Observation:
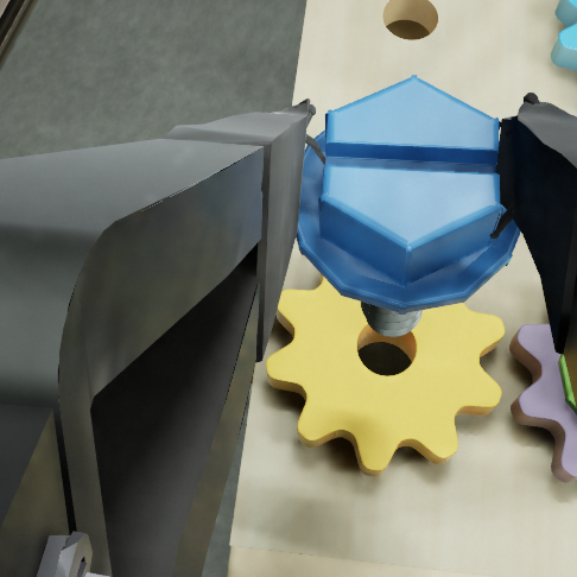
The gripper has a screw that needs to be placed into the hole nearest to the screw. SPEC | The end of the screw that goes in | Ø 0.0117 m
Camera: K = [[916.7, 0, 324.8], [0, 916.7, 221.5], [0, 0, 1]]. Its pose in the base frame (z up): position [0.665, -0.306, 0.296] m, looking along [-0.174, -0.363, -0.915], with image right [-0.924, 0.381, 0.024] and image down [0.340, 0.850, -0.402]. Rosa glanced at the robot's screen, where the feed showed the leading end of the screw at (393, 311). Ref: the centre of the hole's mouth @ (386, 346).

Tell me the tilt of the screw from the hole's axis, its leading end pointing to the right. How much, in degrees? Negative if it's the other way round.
3

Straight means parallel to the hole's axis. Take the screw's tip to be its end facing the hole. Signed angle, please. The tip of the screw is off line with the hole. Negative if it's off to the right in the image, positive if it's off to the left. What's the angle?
-3°

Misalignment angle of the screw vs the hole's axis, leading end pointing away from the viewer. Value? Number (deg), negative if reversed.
-1

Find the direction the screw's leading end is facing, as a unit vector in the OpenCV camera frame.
[0.02, 0.43, 0.90]

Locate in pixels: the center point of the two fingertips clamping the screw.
(410, 149)

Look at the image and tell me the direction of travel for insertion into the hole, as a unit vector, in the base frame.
[0.00, 0.00, -1.00]

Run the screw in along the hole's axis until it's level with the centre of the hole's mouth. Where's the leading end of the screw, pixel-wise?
(378, 359)

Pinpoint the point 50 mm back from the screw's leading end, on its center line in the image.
(411, 188)

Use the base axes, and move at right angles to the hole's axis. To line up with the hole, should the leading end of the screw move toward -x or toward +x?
-x

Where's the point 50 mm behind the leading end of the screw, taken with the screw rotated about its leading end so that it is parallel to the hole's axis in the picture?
(426, 198)

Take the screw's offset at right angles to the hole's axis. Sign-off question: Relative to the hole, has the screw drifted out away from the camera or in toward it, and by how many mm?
In toward the camera, 3.4 mm

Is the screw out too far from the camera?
No

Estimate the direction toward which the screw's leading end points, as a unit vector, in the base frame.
[-0.03, 0.05, -1.00]

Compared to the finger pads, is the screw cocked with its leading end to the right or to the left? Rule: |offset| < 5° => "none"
none
